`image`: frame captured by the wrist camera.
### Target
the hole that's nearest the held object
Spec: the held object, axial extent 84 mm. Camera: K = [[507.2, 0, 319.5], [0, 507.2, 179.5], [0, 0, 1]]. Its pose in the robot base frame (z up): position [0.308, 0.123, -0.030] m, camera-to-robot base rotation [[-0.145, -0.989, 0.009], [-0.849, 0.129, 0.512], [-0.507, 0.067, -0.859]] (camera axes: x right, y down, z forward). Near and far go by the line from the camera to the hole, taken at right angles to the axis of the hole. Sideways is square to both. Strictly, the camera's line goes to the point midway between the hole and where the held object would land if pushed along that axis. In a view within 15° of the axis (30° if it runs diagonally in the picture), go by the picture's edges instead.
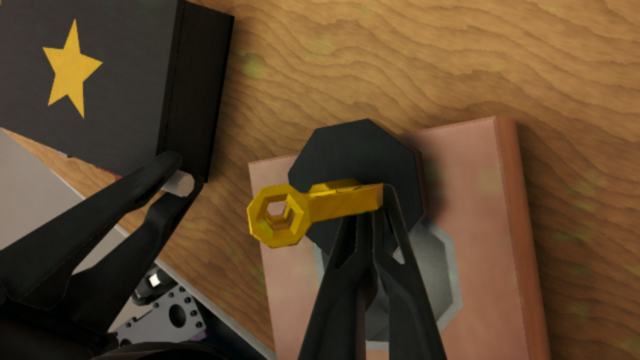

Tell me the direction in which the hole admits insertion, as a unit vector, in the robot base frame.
[0.00, 0.00, -1.00]
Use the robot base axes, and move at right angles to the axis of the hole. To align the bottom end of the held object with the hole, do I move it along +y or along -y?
-y
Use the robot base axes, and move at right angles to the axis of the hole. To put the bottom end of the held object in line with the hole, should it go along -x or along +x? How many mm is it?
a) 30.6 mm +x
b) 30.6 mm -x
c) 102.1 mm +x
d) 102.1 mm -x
b
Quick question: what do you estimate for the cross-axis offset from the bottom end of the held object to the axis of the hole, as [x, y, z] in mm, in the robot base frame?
[-30.6, -2.2, 0.0]
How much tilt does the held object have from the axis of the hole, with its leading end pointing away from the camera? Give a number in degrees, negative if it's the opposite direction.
4
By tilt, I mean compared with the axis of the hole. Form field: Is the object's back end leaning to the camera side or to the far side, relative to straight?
The back end leans 4° to the camera side.
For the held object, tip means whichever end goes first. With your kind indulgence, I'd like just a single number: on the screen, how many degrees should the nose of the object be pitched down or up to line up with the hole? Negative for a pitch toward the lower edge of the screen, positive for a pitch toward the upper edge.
-2°
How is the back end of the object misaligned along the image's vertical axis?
Tilted down
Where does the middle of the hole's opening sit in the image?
(382, 275)
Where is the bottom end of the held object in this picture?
(361, 189)
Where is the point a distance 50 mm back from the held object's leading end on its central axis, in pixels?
(292, 206)
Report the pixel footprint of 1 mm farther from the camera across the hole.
2.6
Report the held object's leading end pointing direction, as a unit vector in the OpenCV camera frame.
[0.43, -0.07, 0.90]
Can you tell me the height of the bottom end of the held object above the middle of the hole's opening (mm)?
1.8 mm
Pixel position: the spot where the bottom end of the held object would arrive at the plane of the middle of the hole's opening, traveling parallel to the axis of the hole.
(364, 189)
